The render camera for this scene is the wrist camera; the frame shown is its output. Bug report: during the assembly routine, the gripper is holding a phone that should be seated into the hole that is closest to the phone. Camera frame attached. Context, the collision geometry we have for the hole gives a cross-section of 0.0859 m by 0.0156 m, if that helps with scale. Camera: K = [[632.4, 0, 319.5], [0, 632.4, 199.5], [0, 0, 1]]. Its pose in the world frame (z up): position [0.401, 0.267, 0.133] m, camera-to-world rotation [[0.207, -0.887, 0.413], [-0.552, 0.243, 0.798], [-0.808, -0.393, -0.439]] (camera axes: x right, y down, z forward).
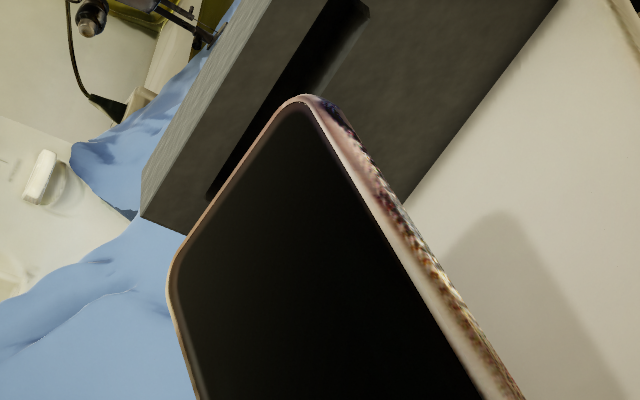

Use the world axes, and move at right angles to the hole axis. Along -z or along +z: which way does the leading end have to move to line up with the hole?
-z

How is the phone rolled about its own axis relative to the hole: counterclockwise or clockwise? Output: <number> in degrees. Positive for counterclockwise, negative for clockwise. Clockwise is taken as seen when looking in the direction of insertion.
1

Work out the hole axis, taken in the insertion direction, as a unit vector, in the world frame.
[0.74, 0.67, 0.00]

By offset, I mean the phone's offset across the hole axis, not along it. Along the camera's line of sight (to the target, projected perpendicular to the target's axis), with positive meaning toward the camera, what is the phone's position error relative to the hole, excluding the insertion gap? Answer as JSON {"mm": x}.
{"mm": -5.2}

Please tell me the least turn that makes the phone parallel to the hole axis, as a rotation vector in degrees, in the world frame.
[-11, 12, 6]

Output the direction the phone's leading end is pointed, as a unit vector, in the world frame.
[0.78, 0.56, 0.27]

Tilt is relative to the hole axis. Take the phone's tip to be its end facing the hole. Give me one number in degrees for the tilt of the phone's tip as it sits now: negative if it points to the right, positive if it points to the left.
+6°

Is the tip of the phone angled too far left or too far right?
Too far left

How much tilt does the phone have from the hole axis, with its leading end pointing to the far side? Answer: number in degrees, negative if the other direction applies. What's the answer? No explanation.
-16

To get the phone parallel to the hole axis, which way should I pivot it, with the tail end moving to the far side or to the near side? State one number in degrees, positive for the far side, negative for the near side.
-16

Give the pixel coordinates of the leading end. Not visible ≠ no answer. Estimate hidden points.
(235, 186)

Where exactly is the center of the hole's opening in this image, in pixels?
(284, 110)

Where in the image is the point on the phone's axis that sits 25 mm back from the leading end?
(261, 245)

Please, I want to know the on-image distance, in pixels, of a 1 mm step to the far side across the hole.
2.8

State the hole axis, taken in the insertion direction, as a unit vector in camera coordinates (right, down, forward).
[-0.22, -0.49, 0.84]

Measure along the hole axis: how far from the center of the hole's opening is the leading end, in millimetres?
29.7 mm

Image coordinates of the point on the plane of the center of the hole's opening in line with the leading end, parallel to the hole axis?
(226, 144)

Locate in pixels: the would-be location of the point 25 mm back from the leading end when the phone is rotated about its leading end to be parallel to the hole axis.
(245, 231)
